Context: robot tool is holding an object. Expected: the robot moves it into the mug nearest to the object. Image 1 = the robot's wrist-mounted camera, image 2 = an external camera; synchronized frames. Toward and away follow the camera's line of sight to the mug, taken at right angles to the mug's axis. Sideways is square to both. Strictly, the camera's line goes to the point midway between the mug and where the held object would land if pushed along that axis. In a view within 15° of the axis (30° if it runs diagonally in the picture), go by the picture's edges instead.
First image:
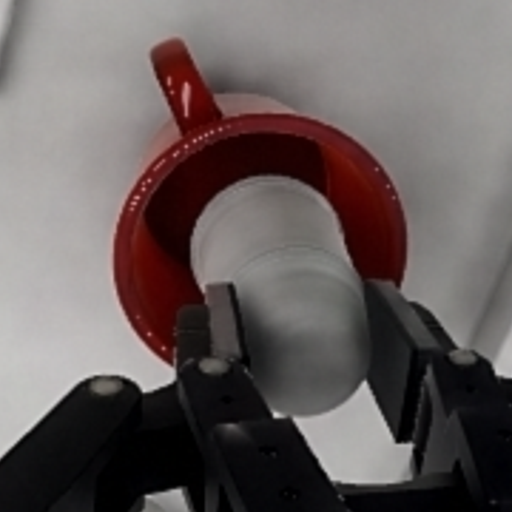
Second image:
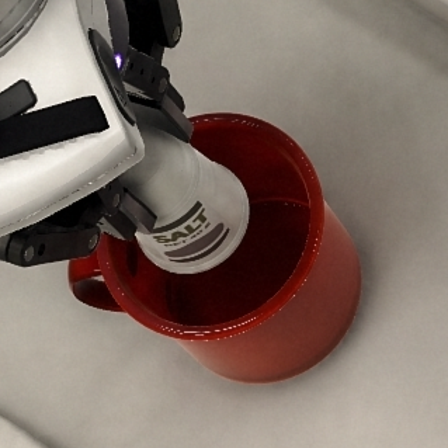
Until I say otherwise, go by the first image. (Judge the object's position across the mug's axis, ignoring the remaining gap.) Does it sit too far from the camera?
No.
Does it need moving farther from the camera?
Yes.
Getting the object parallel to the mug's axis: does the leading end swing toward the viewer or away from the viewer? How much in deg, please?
1° toward
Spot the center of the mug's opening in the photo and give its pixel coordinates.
x=266, y=264
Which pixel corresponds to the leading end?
x=267, y=249
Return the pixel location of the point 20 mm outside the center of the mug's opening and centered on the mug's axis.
x=276, y=291
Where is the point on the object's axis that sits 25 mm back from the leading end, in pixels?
x=280, y=282
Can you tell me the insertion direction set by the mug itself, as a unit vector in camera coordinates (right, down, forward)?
[-0.03, -0.37, 0.93]
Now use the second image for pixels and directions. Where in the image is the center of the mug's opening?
x=208, y=223
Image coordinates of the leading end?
x=192, y=217
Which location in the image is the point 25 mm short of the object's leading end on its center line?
x=171, y=195
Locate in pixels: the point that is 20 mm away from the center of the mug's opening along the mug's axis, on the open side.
x=192, y=205
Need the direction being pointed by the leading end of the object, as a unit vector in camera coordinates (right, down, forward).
[0.34, 0.34, 0.88]
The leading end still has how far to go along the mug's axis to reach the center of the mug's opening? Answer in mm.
2 mm
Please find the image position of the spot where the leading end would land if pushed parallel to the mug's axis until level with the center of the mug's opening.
x=194, y=219
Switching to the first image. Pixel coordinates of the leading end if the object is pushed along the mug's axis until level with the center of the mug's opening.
x=266, y=246
